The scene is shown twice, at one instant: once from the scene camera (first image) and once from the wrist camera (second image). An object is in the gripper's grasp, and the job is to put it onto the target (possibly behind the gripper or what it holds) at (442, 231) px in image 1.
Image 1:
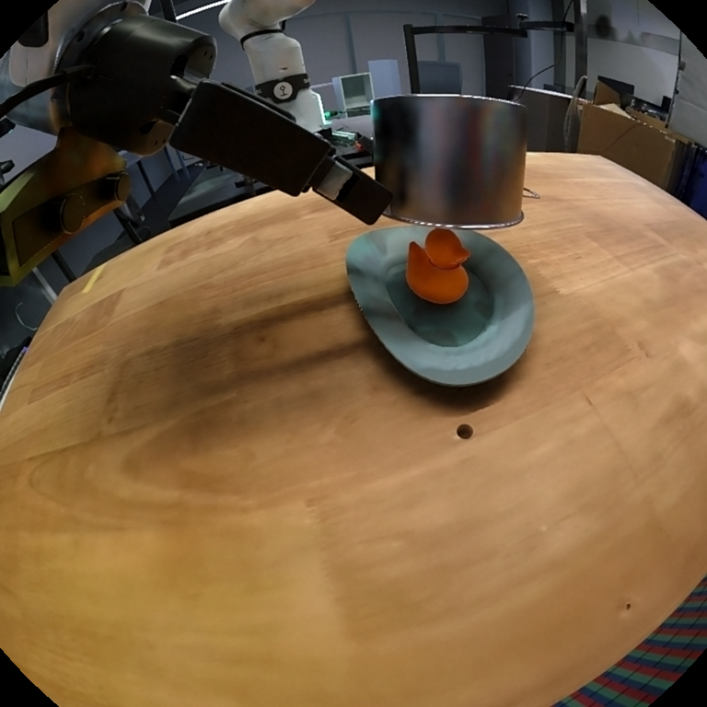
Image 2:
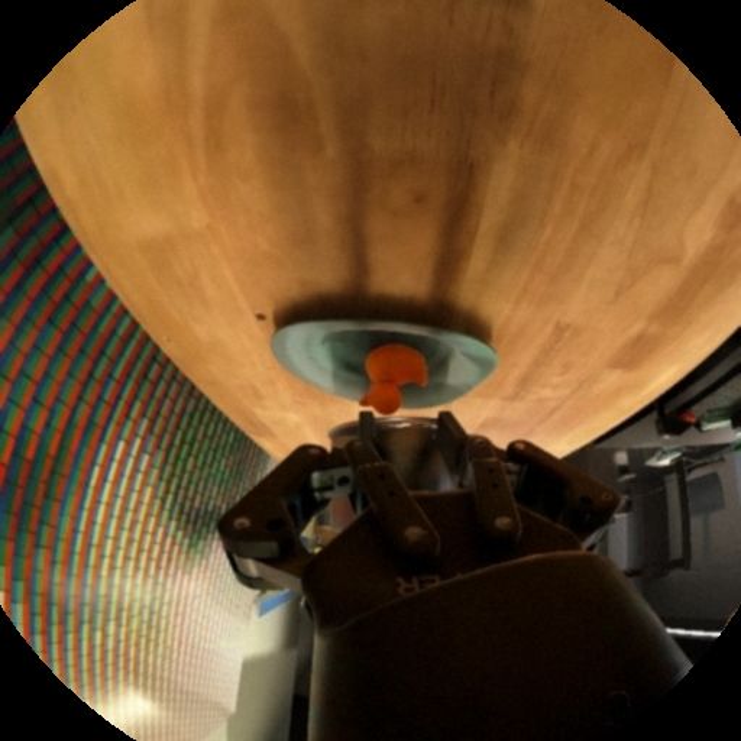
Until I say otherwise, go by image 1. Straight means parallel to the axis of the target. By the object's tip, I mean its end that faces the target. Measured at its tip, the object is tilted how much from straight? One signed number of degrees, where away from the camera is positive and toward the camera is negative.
-8°
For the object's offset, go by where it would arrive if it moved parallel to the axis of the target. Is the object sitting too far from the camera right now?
Yes
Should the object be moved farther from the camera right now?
No
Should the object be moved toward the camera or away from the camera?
toward the camera
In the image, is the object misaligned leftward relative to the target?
No
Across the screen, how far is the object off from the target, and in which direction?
4 mm to the right
